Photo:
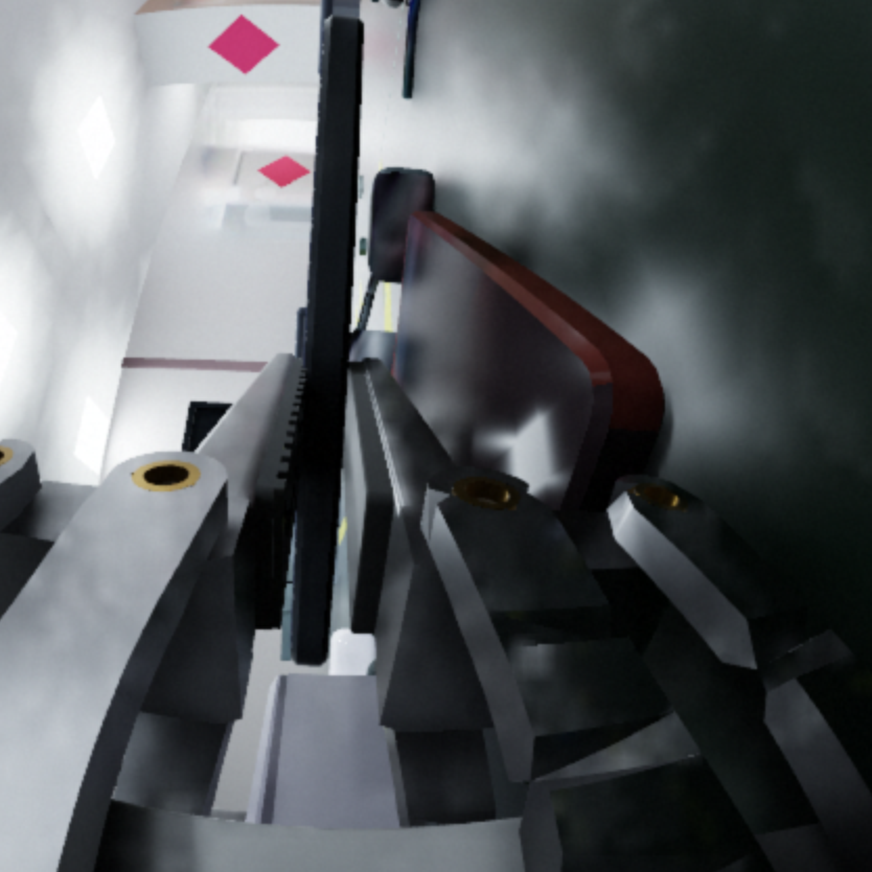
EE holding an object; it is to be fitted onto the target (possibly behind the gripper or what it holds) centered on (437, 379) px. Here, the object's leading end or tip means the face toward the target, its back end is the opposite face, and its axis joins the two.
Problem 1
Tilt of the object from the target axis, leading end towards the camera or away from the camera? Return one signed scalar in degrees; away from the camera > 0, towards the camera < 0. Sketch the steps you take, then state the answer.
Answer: If it were straight, the object would be seen about 87° from end-on
It's seen about 88° from end-on
Its back end leans 88 - 87 = 1° away from the camera, so its leading end points towards the camera
So: -1
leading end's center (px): (340, 376)
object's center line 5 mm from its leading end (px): (323, 375)
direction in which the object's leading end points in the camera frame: [1.00, 0.06, -0.01]
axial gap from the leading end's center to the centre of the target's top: 28.6 mm
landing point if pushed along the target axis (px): (434, 382)
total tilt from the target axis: 1 degree
